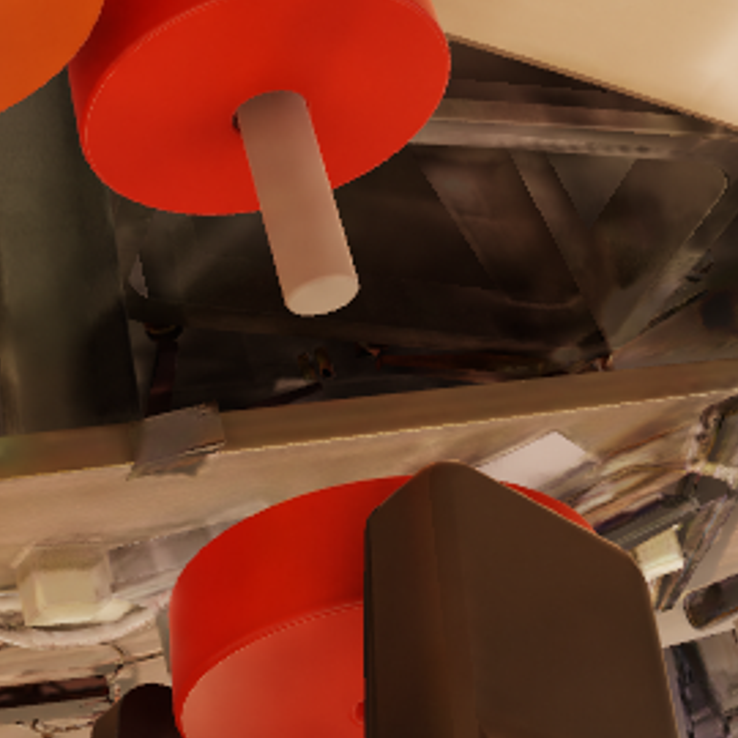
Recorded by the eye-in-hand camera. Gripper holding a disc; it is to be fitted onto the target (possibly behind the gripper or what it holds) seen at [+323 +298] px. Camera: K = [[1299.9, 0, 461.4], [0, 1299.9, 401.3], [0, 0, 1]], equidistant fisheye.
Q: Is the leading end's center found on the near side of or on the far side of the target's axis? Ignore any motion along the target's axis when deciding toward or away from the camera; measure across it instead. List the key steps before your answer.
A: Leading end at (388, 597), target at (323, 298)
Gap along the axis ≈ 27.4 mm
Pushed straight on, it lands at (307, 313)
Its miss has a component of 9.6 px to the far side
Scale that way ≈ 4.88 px/mm
Offset = 9.6 / 4.88 = 2.0 mm
Answer: far side

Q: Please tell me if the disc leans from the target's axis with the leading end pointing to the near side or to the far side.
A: far side

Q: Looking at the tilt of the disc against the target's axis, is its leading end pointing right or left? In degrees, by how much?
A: 7° right
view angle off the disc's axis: 61°
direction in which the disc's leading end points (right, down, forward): [-0.16, -0.78, 0.60]
